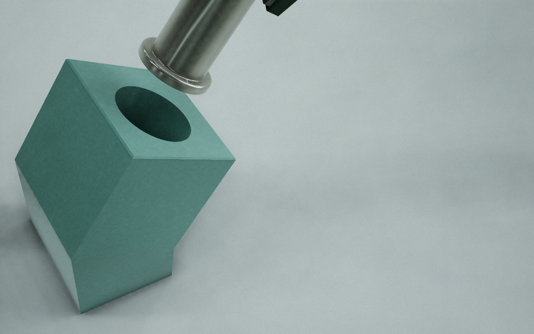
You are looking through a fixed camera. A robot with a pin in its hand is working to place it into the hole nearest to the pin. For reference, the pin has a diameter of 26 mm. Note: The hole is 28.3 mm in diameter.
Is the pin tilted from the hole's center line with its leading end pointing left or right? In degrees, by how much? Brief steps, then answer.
Leading end at [172, 69]
20 mm back along its center line: [204, 20]
If it were straight, that would be at [202, 20]
The difference has a component of 1.7 px right
At about 3.22 px/mm, that's 1.7 / 3.22 = 0.5 mm
Its back end leans asin(0.5 / 20) = 1° that way, so its leading end points left
=> Left, 1°
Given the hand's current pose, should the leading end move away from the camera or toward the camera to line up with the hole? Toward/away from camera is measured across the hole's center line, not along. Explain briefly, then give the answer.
Leading end at [172, 69], hole at [153, 113]
Gap along the axis ≈ 16.6 mm
Pushed straight in, it lands at [149, 108]
Its miss has a component of 2.4 px away from the camera
Scale that way ≈ 1.4 px/mm
Offset = 2.4 / 1.4 = 1.7 mm
=> Toward
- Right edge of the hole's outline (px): [190, 135]
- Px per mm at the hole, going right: 3.0
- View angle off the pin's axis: 67°
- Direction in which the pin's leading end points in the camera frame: [-0.55, 0.72, 0.43]
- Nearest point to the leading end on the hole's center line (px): [177, 74]
